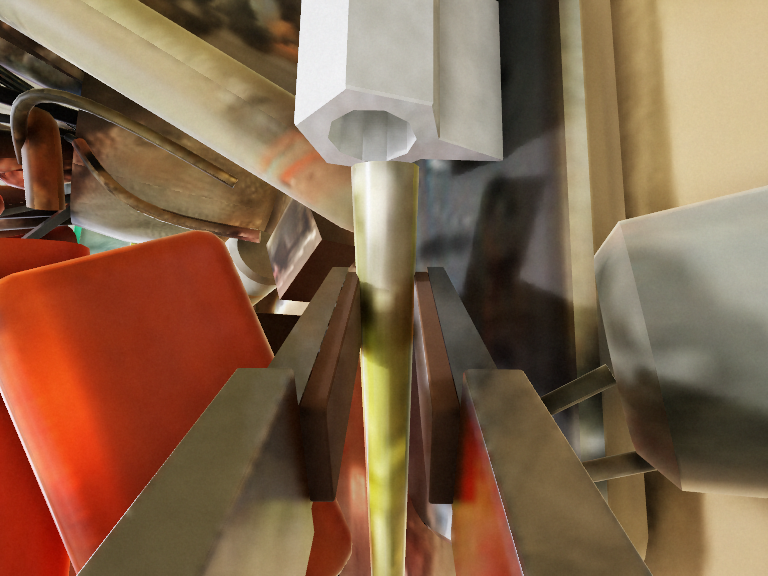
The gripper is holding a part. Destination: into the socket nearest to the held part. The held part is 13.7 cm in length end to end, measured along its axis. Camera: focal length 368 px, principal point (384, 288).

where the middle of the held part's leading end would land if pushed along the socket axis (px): (385, 132)
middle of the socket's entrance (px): (372, 138)
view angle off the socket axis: 59°
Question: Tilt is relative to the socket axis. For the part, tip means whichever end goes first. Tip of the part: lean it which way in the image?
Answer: Right
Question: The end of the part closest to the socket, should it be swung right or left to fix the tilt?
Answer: It should be swung right.
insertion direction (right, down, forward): [0.02, -0.99, 0.15]
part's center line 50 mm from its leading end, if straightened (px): (379, 412)
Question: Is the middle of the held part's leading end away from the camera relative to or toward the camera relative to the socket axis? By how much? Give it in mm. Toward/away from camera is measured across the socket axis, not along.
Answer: toward, 2.4 mm
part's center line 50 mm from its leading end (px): (386, 389)
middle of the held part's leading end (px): (384, 167)
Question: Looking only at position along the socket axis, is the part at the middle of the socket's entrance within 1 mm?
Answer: no
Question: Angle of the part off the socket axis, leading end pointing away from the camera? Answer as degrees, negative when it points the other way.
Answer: -18
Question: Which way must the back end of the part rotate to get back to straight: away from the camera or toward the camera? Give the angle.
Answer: Toward the camera, 18°
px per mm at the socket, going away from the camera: 2.5
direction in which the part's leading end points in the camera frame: [-0.01, -0.99, -0.17]
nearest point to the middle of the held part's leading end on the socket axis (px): (371, 171)
